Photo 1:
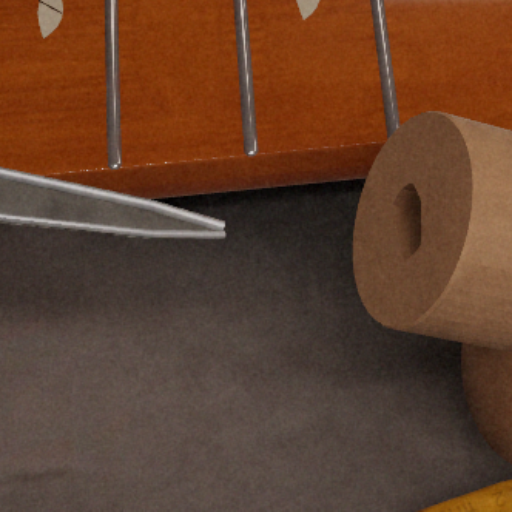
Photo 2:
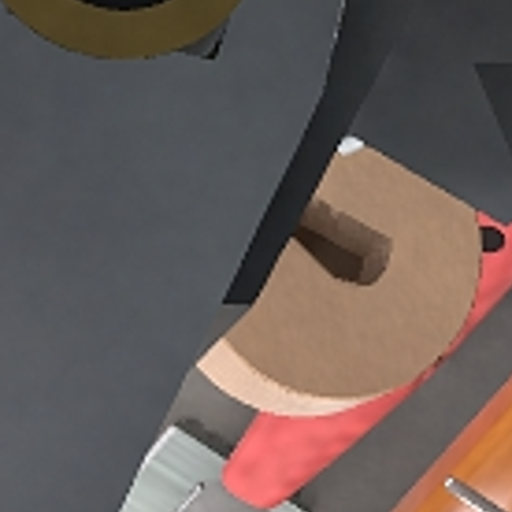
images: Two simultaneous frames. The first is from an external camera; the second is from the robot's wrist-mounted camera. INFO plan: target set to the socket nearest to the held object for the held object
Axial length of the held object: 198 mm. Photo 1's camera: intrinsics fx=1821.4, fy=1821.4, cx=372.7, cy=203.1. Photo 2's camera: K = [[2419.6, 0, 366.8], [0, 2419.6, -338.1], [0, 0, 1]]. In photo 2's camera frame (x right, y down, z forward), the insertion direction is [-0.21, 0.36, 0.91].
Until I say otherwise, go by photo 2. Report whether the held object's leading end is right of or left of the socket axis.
Left
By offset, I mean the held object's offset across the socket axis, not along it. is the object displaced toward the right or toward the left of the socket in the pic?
toward the left
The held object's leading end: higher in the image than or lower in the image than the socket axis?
Higher
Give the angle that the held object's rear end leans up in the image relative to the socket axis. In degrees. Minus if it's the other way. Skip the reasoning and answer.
3
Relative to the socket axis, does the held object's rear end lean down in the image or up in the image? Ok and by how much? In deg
3 degrees up
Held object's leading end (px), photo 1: (224, 230)
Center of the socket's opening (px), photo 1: (409, 218)
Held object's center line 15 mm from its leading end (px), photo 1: (125, 213)
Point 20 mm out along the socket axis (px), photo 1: (296, 192)
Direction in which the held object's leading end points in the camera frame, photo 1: [0.87, 0.16, 0.46]
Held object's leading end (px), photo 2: (339, 144)
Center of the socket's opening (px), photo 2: (338, 245)
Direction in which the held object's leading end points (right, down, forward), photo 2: [-0.23, 0.41, 0.88]
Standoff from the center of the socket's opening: 32.1 mm
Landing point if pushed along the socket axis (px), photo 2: (282, 194)
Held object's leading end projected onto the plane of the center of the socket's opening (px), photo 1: (412, 270)
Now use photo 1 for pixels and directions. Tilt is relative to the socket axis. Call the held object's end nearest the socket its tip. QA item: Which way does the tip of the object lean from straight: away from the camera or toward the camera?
The tip leans 2° toward the camera.
